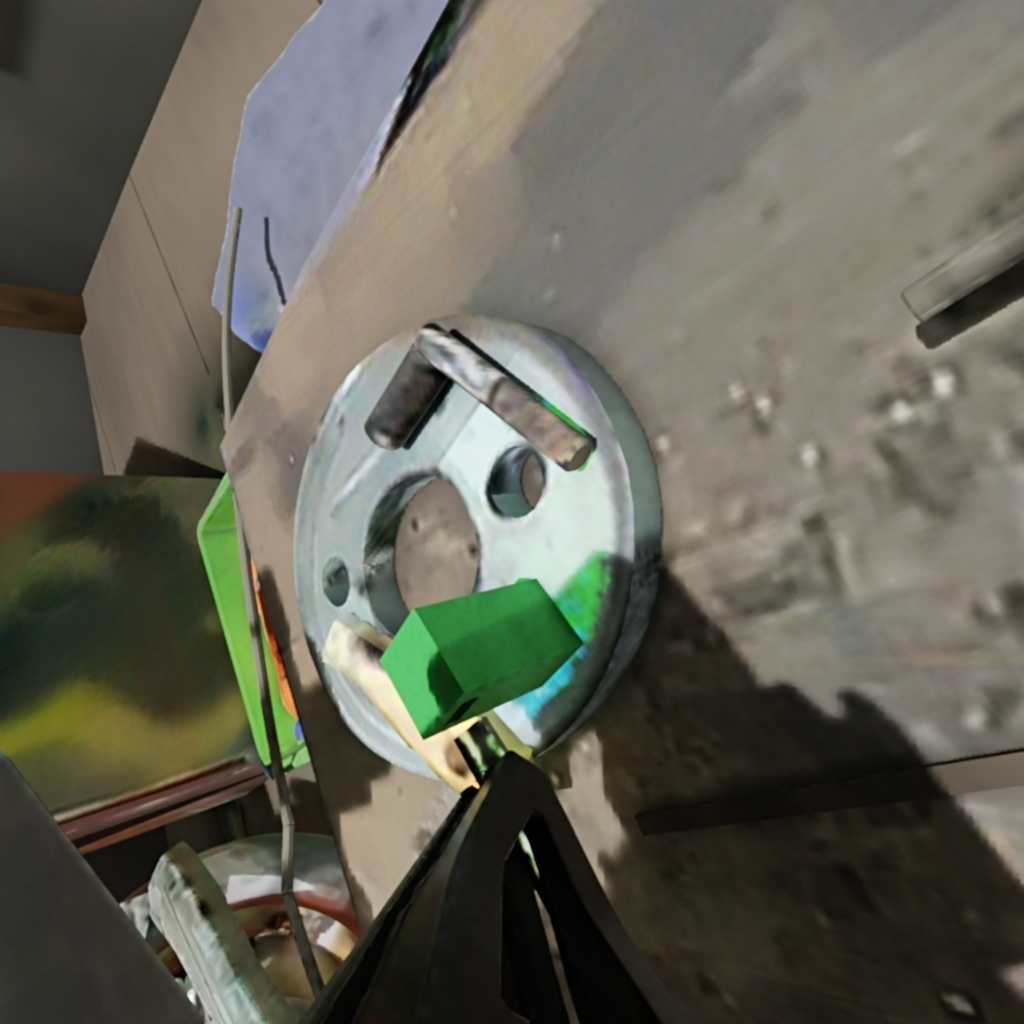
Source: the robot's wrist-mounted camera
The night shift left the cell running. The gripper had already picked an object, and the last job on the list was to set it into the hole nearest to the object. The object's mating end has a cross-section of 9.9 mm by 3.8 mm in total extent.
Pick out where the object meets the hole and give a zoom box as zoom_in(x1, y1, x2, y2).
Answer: zoom_in(430, 670, 530, 770)
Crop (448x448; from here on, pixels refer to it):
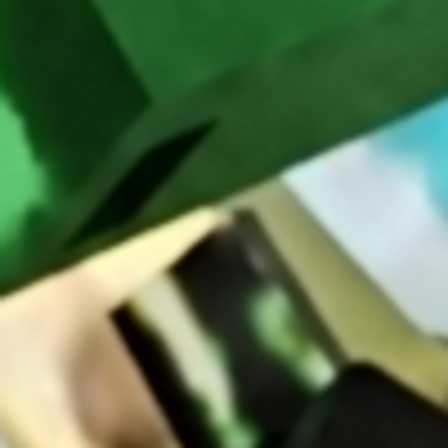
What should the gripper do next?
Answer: Turn the object 28 degrees counterclockwise, as seen from its rear end. Then slide it straight in.
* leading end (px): [178, 258]
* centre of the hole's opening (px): [139, 186]
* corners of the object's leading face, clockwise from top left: [101, 312], [226, 209], [255, 205], [132, 306]
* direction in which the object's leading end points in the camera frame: [-0.55, -0.72, 0.43]
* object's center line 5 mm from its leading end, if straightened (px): [225, 337]
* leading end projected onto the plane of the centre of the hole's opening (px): [138, 189]
